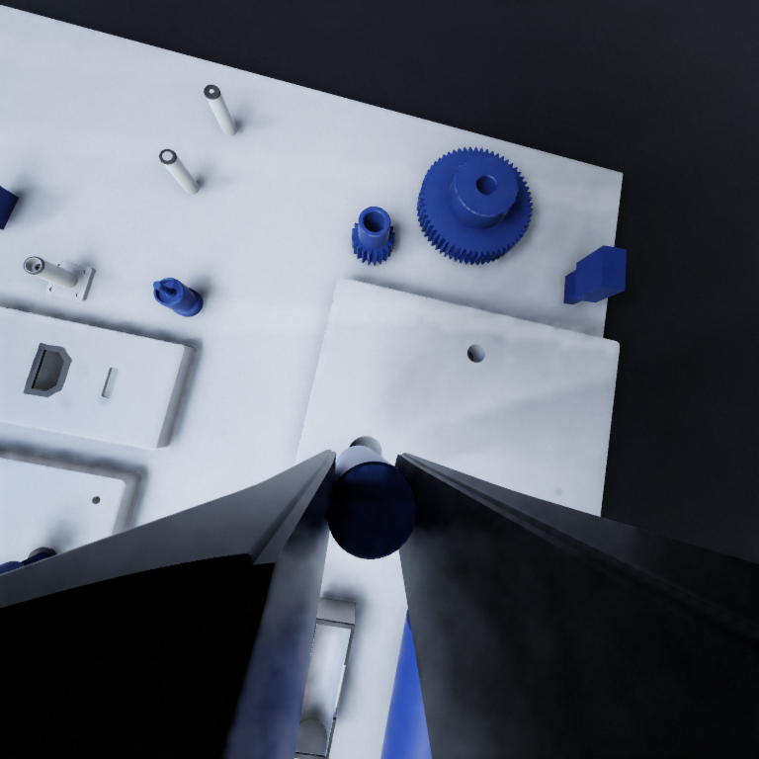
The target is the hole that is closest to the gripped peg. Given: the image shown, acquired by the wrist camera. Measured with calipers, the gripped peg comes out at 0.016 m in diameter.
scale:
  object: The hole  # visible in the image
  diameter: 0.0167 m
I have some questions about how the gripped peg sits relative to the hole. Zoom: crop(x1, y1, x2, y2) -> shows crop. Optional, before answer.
crop(270, 410, 440, 580)
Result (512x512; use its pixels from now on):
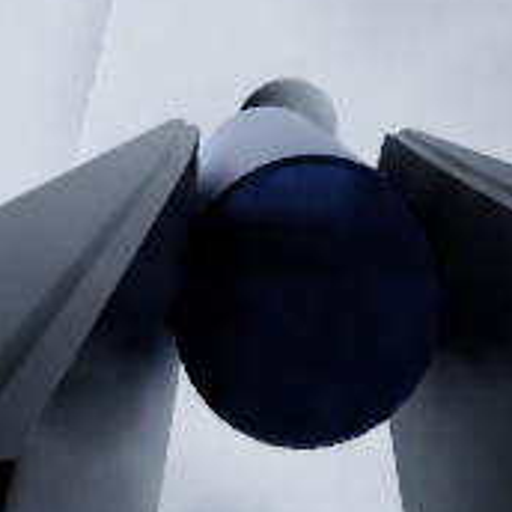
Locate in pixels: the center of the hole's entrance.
(289, 133)
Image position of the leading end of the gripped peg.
(265, 176)
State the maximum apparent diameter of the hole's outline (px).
111 px
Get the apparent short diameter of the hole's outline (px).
108 px
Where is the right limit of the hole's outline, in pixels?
(343, 132)
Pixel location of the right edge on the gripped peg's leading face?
(333, 174)
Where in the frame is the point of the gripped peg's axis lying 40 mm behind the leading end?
(297, 261)
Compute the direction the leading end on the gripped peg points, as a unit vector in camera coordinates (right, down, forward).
[-0.13, 0.18, 0.97]
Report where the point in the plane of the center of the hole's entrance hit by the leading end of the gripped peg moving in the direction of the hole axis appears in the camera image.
(266, 128)
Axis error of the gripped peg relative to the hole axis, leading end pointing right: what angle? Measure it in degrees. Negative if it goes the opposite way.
-3
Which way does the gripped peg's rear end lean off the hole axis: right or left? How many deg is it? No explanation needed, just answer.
right, 3°
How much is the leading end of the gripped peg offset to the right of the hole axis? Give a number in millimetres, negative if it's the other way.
-3.6
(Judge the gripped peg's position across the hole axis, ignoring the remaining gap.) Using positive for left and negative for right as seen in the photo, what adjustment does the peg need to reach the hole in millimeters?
-3.6 mm
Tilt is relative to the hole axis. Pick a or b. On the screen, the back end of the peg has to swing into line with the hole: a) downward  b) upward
a
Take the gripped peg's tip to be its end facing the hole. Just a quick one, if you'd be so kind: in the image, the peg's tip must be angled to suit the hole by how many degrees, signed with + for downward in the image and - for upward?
-5°
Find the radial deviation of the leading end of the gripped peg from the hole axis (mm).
3.7 mm
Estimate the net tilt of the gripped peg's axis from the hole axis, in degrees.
6°
